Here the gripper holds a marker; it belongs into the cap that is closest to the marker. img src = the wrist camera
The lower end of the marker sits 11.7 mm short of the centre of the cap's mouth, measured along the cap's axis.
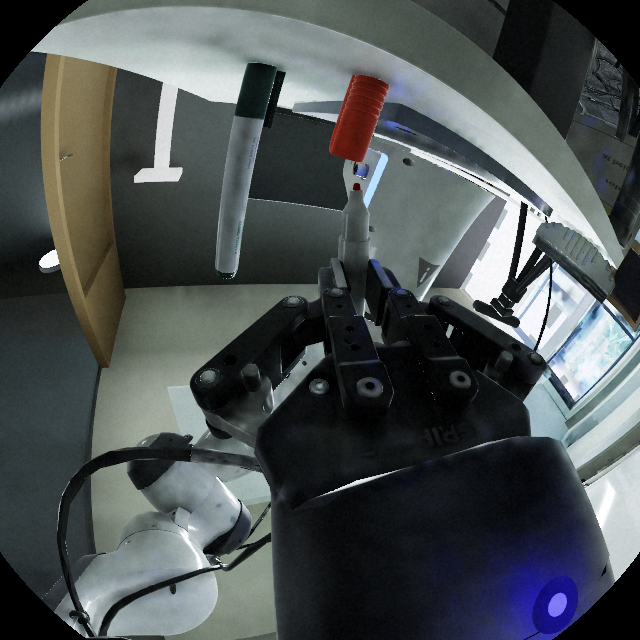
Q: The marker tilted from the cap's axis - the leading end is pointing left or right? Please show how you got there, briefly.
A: Leading end at (356, 182)
50 mm back along its center line: (352, 271)
If it were straight, that would be at (330, 263)
The difference has a component of 22.8 px right
At about 1.72 px/mm, that's 22.8 / 1.72 = 13.3 mm
Its back end leans asin(13.3 / 50) = 15° that way, so its leading end points left
Final answer: left
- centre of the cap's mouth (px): (346, 157)
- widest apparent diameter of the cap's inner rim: 30 px
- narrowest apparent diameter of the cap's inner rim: 2 px
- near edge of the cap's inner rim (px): (345, 158)
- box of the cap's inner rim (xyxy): [331, 153, 360, 162]
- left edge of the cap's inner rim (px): (331, 153)
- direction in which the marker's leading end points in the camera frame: [0.00, -0.84, -0.55]
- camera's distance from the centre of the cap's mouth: 14.0 cm
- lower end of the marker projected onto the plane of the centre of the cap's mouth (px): (363, 162)
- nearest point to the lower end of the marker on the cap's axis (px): (339, 179)
